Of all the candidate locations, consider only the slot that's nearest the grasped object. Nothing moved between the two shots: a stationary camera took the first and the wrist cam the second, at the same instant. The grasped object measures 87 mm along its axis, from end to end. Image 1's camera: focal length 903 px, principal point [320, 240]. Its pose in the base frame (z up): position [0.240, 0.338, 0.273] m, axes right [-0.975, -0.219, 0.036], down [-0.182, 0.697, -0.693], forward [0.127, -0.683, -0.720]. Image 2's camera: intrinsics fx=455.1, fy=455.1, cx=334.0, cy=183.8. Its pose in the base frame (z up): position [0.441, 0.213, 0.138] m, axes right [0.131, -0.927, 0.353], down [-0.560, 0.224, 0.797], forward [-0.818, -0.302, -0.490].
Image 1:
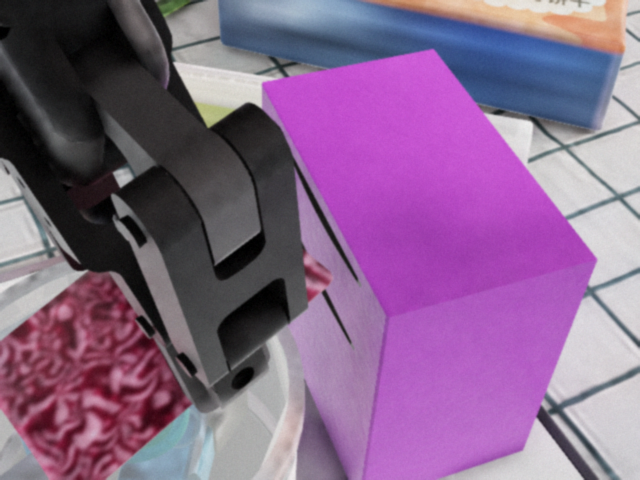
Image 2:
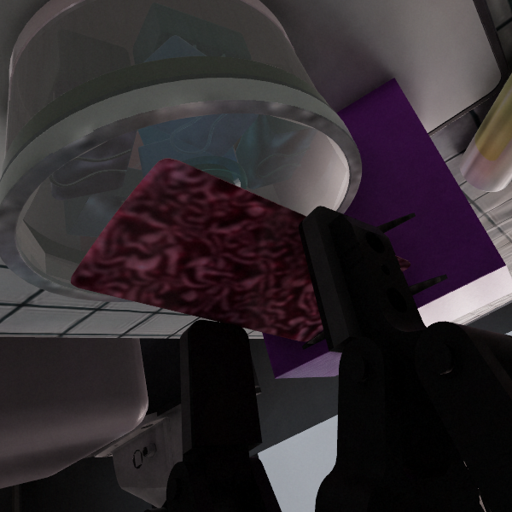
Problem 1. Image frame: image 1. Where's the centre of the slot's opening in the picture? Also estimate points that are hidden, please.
[318, 209]
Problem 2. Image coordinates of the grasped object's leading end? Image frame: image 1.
[272, 222]
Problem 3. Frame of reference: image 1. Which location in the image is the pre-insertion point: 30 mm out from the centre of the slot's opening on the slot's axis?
[215, 234]
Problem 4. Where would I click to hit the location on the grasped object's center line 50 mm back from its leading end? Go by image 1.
[131, 341]
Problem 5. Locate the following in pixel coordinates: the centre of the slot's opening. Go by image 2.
[370, 309]
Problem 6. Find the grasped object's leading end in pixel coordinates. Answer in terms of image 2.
[356, 304]
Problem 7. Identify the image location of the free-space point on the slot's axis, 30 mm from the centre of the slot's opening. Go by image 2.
[339, 298]
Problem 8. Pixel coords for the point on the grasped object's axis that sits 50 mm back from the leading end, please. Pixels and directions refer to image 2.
[236, 263]
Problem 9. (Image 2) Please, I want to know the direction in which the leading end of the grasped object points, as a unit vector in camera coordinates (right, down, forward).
[0.74, 0.39, 0.55]
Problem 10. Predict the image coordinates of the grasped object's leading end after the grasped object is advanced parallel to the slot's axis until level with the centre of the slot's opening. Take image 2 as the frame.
[369, 309]
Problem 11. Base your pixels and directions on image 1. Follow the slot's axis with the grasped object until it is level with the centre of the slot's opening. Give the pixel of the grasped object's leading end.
[318, 211]
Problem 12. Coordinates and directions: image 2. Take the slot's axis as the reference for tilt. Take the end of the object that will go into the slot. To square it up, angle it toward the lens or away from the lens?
Away from the lens
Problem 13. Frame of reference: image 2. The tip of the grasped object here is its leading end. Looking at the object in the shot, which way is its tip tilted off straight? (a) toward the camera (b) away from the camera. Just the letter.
a
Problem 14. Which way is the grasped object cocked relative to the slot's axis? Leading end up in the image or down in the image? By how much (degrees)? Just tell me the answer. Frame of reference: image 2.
0°
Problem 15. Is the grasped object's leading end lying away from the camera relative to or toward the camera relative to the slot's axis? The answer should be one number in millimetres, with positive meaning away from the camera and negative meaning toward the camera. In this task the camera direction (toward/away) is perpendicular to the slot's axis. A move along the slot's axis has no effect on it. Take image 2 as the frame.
0.4
